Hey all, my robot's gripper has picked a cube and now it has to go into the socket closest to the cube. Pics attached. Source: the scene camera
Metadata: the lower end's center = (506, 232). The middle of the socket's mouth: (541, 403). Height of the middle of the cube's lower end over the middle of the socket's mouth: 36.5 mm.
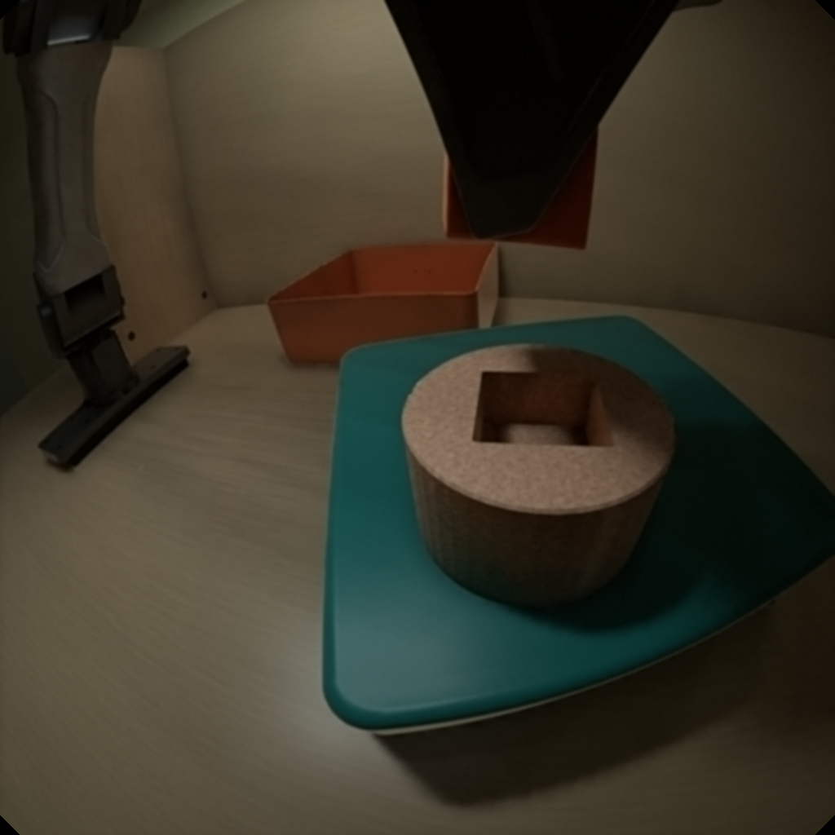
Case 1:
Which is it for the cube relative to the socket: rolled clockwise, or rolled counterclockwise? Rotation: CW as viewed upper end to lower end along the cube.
Counterclockwise
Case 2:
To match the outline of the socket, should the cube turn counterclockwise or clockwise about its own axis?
Clockwise
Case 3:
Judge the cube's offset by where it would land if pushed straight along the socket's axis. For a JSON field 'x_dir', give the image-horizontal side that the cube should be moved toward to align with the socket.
right
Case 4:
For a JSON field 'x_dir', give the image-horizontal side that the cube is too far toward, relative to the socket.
left
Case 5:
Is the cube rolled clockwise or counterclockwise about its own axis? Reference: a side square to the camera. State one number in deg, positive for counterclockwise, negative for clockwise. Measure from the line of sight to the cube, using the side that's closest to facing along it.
10
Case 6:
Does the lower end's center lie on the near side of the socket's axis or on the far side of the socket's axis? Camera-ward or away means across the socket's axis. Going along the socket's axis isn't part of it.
Far side
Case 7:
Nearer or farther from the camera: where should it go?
nearer
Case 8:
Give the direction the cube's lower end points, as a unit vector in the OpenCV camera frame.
[-0.01, 0.81, 0.59]
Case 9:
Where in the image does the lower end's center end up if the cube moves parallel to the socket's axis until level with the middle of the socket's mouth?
(508, 365)
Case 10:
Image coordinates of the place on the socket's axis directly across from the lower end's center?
(548, 248)
